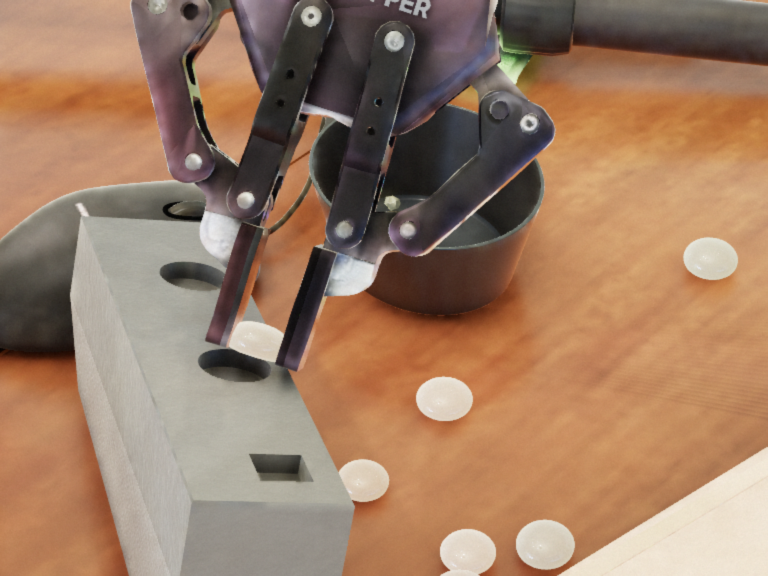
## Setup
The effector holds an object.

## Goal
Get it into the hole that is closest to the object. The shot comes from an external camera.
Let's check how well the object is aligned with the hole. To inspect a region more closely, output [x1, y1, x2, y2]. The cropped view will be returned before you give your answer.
[170, 260, 350, 440]
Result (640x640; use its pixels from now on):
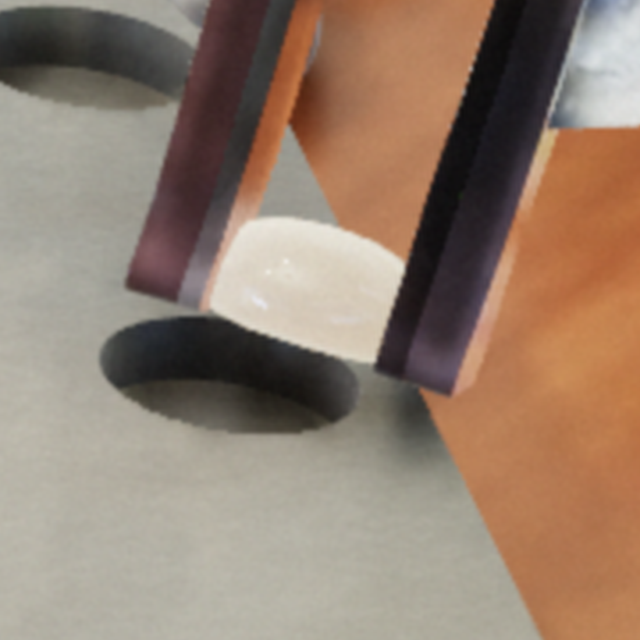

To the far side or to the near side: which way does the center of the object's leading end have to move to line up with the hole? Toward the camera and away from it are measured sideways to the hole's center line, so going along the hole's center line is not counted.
far side

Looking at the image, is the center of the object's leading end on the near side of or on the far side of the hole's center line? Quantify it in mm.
near side, 3 mm

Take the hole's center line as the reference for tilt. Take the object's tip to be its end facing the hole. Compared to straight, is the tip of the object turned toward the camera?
Yes

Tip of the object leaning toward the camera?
Yes

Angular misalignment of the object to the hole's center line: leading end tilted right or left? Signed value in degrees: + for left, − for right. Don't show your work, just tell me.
+8

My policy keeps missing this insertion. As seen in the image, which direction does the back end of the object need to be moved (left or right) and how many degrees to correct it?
Left, 8 degrees

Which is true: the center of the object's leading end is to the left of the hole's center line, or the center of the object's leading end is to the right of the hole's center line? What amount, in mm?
right, 5 mm
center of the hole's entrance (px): (230,374)
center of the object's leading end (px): (299,342)
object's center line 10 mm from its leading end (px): (334,229)
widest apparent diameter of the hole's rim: 264 px
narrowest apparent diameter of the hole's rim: 111 px
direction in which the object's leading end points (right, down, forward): [-0.30, 0.95, 0.03]
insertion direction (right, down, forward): [-0.17, 0.90, 0.40]
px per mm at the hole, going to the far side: 5.1
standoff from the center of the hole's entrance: 5 mm
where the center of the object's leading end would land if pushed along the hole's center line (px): (290,398)
